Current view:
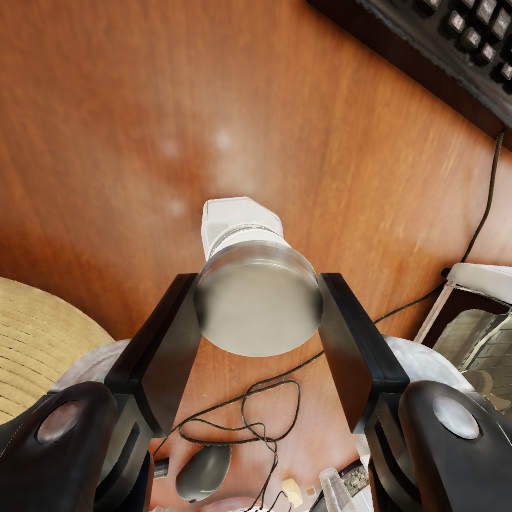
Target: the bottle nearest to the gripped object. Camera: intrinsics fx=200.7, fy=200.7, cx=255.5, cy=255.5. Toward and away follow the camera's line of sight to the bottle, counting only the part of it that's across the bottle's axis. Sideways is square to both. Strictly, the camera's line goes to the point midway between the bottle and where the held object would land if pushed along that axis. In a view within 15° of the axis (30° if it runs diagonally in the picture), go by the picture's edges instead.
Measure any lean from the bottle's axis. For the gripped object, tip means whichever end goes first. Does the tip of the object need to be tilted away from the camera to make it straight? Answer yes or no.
yes
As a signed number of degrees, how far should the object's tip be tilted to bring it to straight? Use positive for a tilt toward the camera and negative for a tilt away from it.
-2°
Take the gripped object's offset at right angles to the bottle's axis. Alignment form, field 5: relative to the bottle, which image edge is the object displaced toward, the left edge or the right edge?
Left edge
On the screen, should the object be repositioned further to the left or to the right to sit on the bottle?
It should be repositioned further to the right.
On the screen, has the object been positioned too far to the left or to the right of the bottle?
It has been positioned too far to the left.
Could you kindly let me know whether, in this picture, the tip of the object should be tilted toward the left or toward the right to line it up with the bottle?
The tip should be tilted toward the left.
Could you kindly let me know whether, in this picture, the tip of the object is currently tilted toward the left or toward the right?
The tip is tilted toward the right.
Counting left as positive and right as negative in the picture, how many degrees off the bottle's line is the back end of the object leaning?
15°
